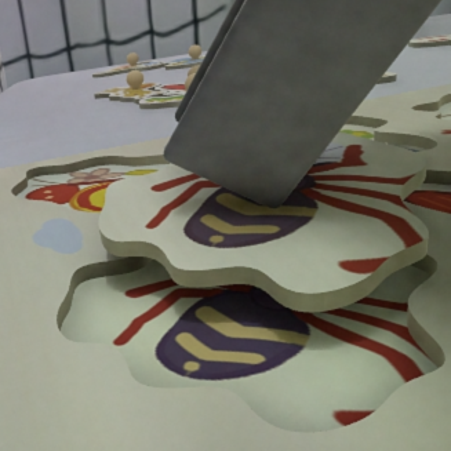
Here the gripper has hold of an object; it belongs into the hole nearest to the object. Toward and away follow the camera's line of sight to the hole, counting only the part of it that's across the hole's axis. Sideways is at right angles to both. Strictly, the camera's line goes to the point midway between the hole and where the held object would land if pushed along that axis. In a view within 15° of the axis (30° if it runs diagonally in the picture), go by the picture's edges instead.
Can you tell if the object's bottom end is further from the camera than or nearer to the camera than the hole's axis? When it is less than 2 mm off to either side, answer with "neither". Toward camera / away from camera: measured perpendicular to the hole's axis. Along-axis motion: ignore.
further
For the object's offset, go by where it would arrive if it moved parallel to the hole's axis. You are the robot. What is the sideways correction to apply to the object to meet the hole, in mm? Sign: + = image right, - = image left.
-3.8 mm
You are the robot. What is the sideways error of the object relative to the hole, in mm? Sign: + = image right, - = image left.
+3.8 mm
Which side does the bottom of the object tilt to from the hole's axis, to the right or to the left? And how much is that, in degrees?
0°
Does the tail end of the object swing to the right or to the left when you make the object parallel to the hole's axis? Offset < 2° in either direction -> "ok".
ok
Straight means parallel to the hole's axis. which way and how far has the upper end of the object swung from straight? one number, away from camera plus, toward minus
-8°
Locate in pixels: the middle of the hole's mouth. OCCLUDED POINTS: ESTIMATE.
(243, 285)
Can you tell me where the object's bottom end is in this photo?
(261, 204)
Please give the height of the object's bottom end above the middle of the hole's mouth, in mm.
7.6 mm
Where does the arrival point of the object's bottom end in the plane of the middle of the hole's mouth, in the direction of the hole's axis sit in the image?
(263, 238)
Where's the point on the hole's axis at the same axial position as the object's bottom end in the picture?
(241, 246)
